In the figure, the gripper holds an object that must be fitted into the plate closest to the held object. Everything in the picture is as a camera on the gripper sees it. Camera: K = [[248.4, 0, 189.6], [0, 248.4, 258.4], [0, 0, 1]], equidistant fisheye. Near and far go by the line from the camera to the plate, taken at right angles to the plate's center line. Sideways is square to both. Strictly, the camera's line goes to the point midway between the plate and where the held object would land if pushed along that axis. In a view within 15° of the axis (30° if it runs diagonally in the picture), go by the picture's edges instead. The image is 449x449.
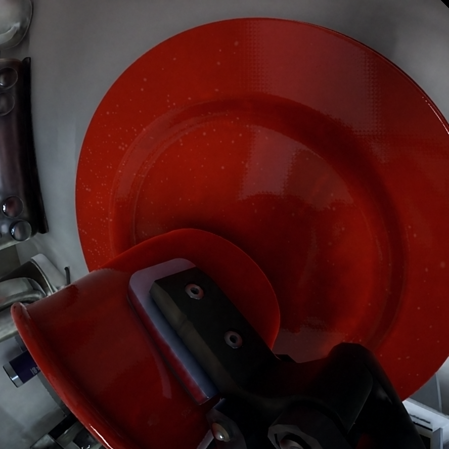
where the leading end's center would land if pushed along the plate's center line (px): (215, 291)
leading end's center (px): (209, 296)
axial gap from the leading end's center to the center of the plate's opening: 6 mm
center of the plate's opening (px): (216, 290)
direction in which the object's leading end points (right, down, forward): [0.61, -0.44, 0.66]
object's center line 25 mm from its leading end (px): (178, 326)
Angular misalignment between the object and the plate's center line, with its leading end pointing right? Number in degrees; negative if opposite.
1
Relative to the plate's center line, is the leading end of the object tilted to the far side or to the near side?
near side
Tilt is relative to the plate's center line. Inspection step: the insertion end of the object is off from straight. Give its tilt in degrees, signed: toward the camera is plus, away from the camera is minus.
5°
